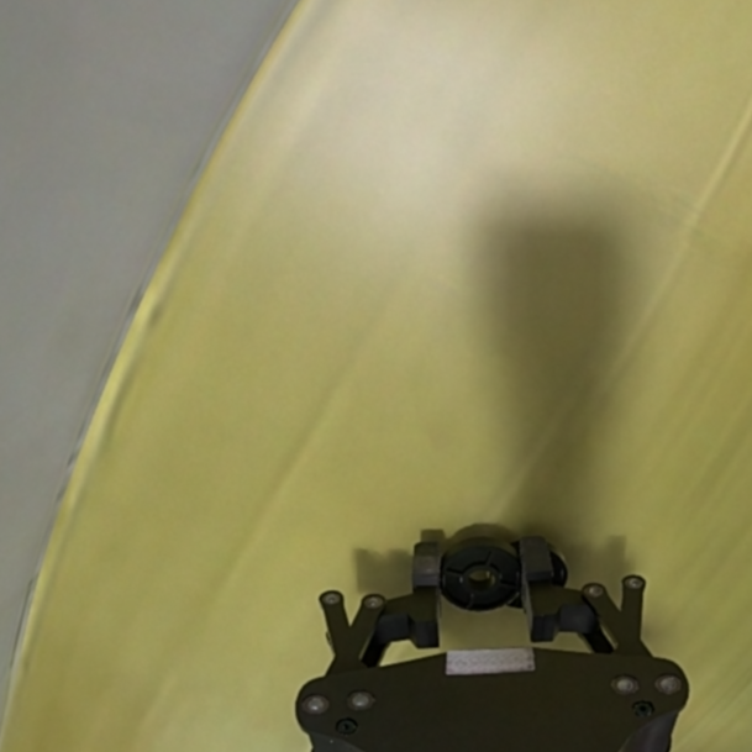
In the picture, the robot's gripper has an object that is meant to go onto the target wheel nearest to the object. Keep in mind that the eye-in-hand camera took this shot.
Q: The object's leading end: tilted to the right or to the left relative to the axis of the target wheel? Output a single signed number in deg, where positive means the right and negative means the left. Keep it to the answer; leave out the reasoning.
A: -1
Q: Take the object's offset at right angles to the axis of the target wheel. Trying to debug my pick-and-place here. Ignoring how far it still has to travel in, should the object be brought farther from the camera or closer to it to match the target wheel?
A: Farther
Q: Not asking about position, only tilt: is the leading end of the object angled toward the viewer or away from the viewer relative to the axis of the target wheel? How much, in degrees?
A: 0 degrees
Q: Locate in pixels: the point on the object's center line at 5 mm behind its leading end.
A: (480, 578)
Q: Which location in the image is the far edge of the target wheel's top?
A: (531, 609)
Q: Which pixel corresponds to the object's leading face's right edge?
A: (522, 564)
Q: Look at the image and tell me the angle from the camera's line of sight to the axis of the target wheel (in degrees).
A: 37 degrees
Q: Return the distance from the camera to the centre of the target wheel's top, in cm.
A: 21.9 cm
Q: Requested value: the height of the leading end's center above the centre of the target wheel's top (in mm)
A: 6 mm
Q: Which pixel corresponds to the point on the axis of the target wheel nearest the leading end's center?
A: (530, 590)
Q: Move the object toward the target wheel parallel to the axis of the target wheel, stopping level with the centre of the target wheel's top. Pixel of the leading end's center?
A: (479, 560)
